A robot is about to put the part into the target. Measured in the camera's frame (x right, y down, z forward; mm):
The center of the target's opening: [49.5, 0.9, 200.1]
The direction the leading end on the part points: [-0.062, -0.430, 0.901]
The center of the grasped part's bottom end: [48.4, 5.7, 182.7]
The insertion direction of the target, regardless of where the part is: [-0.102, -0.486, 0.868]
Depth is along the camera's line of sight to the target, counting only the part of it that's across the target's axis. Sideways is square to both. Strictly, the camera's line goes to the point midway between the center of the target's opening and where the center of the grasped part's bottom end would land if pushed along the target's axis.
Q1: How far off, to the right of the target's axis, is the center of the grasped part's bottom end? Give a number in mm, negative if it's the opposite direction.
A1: 0.0
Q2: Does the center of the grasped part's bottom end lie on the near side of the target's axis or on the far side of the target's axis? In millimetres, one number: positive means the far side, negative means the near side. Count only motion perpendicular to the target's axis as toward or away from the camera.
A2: -5.2
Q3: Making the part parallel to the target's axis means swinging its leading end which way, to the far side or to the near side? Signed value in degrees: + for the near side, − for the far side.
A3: 4
